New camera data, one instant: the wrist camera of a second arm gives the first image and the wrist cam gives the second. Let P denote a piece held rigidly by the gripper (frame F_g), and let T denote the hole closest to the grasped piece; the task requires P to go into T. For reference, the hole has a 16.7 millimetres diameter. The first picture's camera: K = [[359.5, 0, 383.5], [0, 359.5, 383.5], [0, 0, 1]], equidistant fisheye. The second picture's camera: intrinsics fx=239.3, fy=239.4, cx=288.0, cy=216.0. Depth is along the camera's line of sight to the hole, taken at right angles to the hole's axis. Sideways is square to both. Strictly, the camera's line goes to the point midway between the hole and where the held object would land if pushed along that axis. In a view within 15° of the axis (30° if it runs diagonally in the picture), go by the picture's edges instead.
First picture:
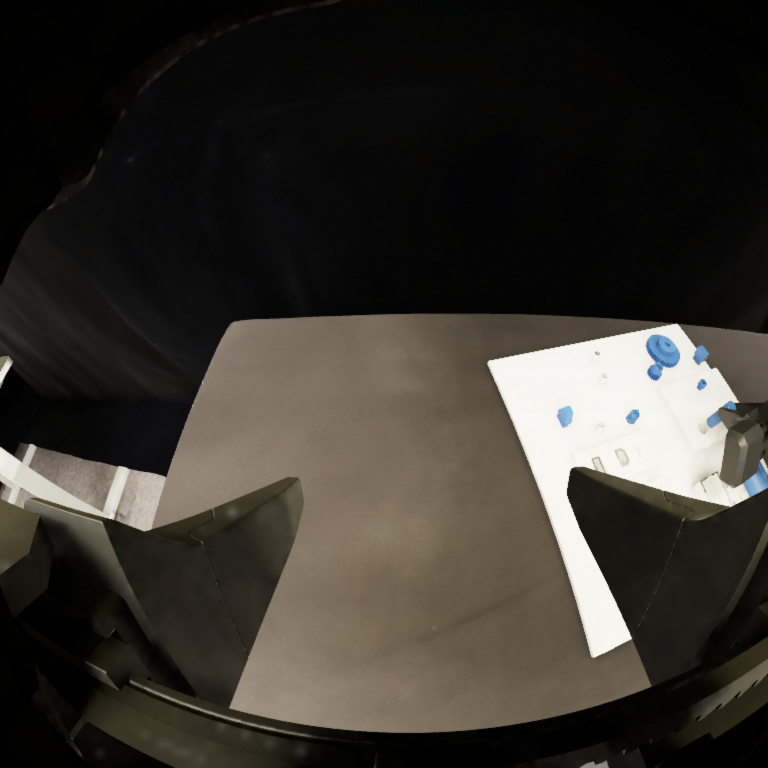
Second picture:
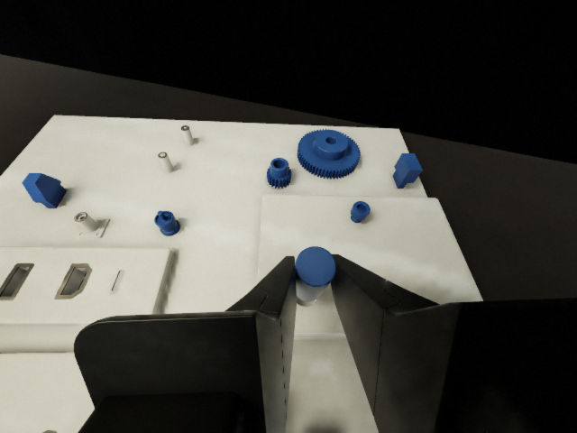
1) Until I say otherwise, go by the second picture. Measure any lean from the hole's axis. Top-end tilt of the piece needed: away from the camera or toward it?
The top end needs tilting 8° away from the camera.

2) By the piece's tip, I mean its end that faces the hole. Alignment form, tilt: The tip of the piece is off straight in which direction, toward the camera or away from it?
The tip is off straight by 8° away from the camera.

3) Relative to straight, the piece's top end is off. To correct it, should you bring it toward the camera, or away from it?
away

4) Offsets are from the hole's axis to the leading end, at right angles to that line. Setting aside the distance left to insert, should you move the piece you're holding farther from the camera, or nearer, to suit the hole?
Farther
